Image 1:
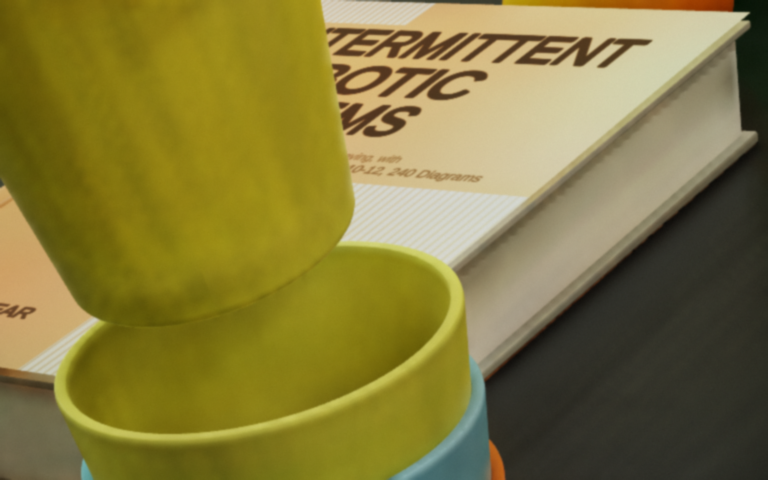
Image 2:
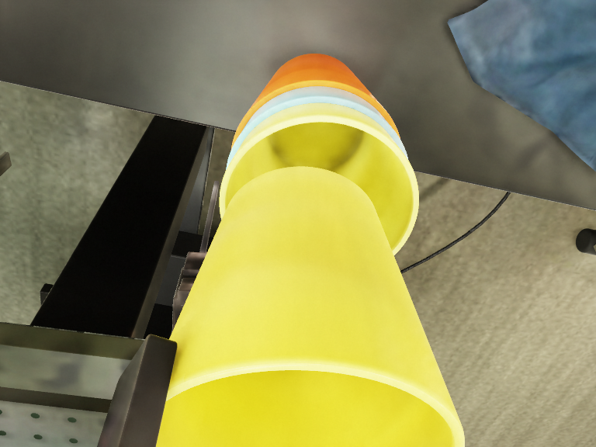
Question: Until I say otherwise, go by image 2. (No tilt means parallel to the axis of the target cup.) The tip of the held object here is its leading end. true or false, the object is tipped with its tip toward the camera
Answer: true
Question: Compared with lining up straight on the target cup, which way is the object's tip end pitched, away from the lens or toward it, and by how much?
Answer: Toward the lens, 7°
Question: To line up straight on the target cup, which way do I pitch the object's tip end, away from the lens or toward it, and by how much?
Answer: Away from the lens, 7°
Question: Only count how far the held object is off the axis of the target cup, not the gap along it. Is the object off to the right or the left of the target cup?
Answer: It's off to the left.
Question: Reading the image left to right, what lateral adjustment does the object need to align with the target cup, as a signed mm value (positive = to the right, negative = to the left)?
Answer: +7.0 mm
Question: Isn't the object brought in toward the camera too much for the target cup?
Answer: Yes
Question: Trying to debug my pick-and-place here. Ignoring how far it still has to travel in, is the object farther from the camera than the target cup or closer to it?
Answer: Closer
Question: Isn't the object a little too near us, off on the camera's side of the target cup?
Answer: Yes
